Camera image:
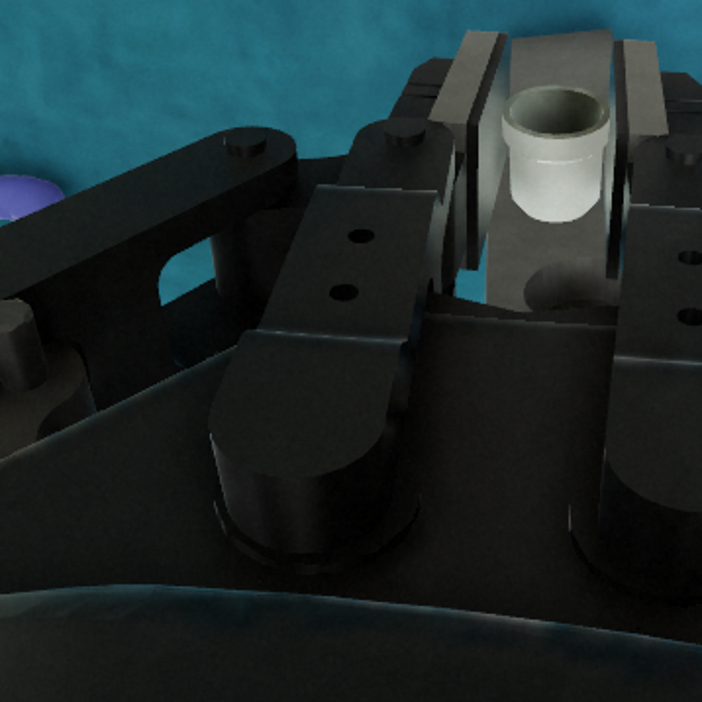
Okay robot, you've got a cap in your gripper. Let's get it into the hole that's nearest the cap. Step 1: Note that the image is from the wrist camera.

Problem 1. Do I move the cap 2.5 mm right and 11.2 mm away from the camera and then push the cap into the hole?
No. Tilt the cap's rear end 6° left and 4° away from the camera, pivoting on its leading end. Then make that move, and slide it straight in.
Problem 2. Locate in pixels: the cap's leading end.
(555, 200)
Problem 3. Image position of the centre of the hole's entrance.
(579, 288)
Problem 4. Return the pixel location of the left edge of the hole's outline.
(522, 294)
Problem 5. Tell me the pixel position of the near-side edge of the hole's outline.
(583, 322)
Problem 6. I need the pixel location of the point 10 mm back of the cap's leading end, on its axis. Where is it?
(556, 148)
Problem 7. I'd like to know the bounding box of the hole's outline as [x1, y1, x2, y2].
[523, 257, 634, 323]
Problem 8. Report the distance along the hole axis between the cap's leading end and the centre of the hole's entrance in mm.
25.8 mm
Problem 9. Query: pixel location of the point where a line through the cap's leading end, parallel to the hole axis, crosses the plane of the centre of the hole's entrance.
(569, 326)
